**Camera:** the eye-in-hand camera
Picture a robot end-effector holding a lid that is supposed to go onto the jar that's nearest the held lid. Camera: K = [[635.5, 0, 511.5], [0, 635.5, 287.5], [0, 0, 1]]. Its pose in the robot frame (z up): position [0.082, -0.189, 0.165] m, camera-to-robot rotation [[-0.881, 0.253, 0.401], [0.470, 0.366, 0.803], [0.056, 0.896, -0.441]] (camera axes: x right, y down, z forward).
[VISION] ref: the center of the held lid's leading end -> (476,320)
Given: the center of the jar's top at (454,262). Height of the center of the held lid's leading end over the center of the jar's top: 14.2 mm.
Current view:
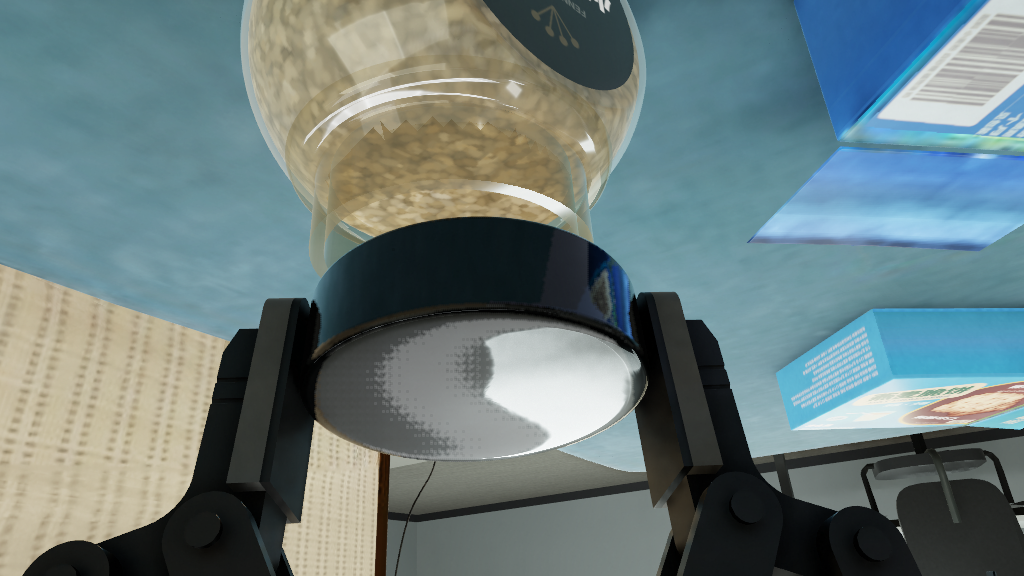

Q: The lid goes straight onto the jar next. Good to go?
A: Not yet. Tilt the lid's rear end 9.2° away from the viewer, pivoting on its leading end. Shift the lid 4 mm to the left. Then guide it straight on.
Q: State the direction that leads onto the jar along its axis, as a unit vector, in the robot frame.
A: [0.00, 0.00, -1.00]
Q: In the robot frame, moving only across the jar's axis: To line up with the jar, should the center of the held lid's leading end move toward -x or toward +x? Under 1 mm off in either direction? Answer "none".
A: +x
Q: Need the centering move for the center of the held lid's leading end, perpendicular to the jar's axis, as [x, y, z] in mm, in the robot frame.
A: [3.8, -2.0, 0.0]
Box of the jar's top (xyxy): [310, 179, 594, 317]
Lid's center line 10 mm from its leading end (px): (477,362)
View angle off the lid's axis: 57.5°
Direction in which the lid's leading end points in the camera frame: [-0.06, -0.81, 0.58]
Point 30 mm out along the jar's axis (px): (456,395)
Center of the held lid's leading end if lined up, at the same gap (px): (455,321)
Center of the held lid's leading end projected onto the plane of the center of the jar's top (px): (474,261)
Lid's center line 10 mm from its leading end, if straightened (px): (477,366)
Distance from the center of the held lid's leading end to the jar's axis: 4 mm
